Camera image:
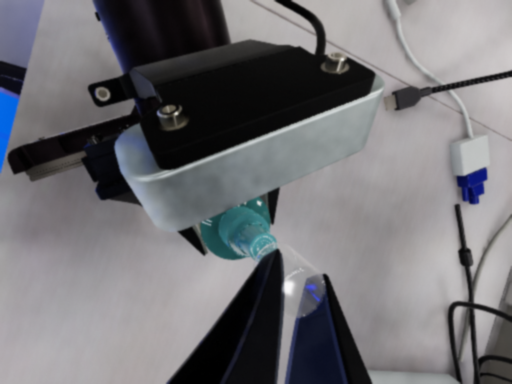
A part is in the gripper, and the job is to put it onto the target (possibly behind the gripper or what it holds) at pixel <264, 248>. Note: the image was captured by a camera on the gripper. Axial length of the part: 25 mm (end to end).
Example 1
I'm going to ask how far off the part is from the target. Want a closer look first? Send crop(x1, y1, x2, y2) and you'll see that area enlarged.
crop(220, 230, 320, 330)
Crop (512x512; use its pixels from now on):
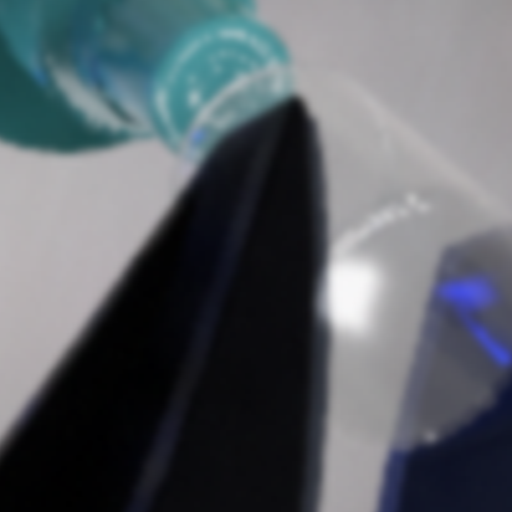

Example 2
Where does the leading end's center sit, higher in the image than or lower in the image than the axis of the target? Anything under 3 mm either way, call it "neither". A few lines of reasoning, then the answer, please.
Leading end at (284, 179), target at (225, 93)
Gap along the axis ≈ 11.0 mm
Pushed straight on, it lands at (237, 135)
Its miss has a component of 43.3 px toward the bottom of the picture
Scale that way ≈ 10.37 px/mm
Offset = 43.3 / 10.37 = 4.2 mm
Answer: Lower

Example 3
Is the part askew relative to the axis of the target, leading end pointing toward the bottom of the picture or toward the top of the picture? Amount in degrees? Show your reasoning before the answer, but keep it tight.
Leading end at (284, 179)
20 mm back along its center line: (387, 287)
If it were straight, that would be at (392, 283)
The difference has a component of 2.8 px toward the bottom of the picture
At about 13.19 px/mm, that's 2.8 / 13.19 = 0.2 mm
Its rear end leans asin(0.2 / 20) = 1° that way, so its leading end points toward the top of the picture
Answer: Up, 1°

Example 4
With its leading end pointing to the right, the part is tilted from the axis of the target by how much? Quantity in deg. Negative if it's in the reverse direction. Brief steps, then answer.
Leading end at (284, 179)
20 mm back along its center line: (387, 287)
If it were straight, that would be at (392, 283)
The difference has a component of 5.2 px to the left
At about 12.66 px/mm, that's 5.2 / 12.66 = 0.4 mm
Its rear end leans asin(0.4 / 20) = 1° that way, so its leading end points to the right
Answer: 1
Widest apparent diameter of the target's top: 159 px
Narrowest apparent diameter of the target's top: 139 px
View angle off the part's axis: 31°
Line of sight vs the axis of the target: 28°
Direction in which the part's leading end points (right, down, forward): [-0.30, -0.13, 0.94]
